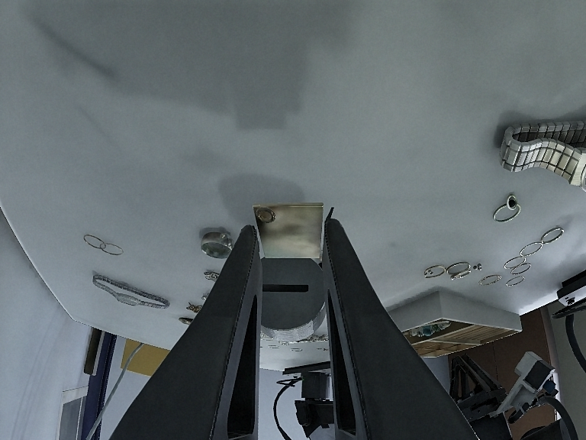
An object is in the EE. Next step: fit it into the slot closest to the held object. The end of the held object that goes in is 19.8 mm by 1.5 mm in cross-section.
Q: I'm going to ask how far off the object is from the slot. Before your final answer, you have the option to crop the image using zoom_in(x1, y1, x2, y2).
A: zoom_in(210, 200, 350, 340)
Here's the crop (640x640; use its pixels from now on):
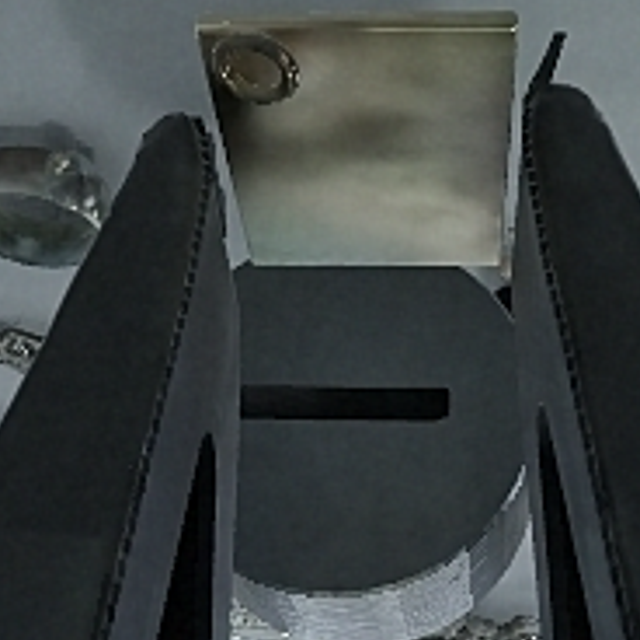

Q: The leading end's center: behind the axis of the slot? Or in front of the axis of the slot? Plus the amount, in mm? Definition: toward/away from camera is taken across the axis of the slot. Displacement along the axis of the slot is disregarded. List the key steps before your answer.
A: Leading end at (376, 261), slot at (338, 403)
Gap along the axis ≈ 32.5 mm
Pushed straight in, it lands at (404, 421)
Its miss has a component of 31.7 px toward the viewer
Scale that way ≈ 9.43 px/mm
Offset = 31.7 / 9.43 = 3.4 mm
=> in front, 3.4 mm

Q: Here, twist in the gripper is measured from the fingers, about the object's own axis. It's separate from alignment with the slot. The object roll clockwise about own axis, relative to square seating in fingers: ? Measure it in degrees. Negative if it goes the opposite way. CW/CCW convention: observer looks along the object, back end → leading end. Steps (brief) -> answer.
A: Across its leading end, its midline runs from (256, 262) to (498, 259)
Square in the fingers, that would run from (255, 266) to (498, 255)
So it's rolled about 2° clockwise
=> +2

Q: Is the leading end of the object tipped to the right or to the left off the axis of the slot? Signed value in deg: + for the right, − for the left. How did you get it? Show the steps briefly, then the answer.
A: Leading end at (376, 261)
20 mm back along its center line: (348, 112)
If it were straight, that would be at (350, 109)
The difference has a component of 2.1 px to the left
At about 15.72 px/mm, that's 2.1 / 15.72 = 0.1 mm
Its back end leans asin(0.1 / 20) = 0° that way
=> 0
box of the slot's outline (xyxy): [227, 384, 450, 421]
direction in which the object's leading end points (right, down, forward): [0.09, 0.57, 0.81]
